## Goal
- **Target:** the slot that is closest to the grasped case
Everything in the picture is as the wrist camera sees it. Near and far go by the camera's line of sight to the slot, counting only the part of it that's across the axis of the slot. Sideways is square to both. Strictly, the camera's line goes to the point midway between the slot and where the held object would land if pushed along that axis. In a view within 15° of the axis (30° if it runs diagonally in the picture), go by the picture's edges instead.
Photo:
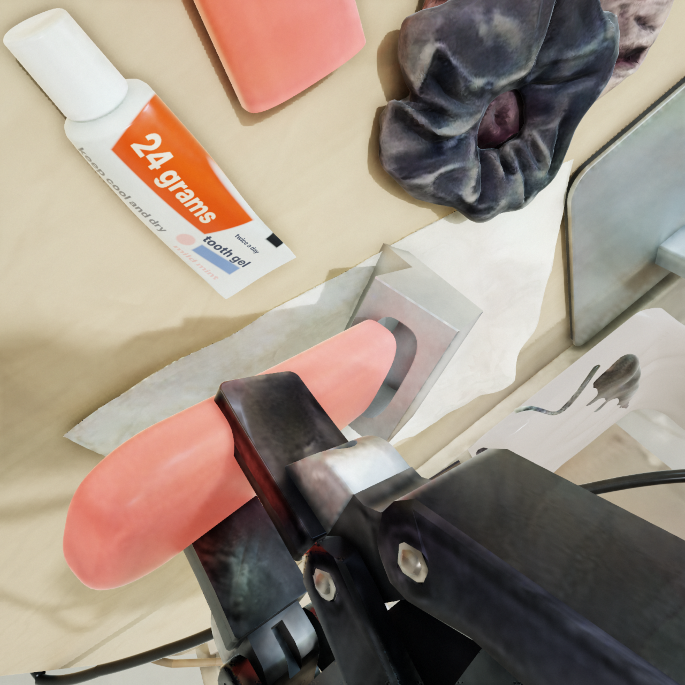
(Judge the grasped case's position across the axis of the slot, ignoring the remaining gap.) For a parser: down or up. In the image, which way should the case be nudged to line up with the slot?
down
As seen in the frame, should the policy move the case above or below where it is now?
Below
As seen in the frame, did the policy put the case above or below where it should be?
Above
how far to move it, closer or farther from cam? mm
closer, 4.8 mm
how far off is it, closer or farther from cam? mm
farther, 4.8 mm
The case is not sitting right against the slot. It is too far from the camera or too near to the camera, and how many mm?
Too far from the camera, by 4.8 mm.
